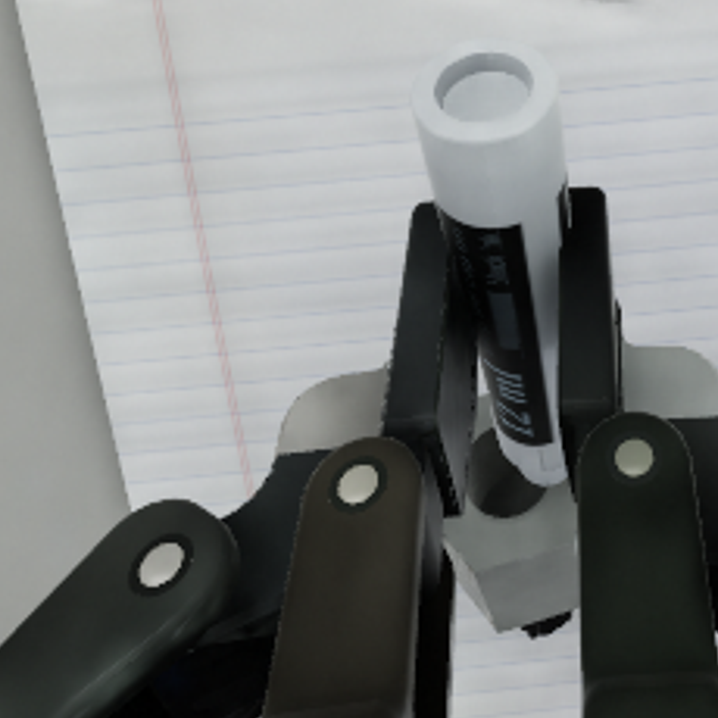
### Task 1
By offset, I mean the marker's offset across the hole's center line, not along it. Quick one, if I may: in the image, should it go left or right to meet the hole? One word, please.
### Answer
left

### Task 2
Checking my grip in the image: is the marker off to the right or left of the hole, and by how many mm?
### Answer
Right, 8.3 mm
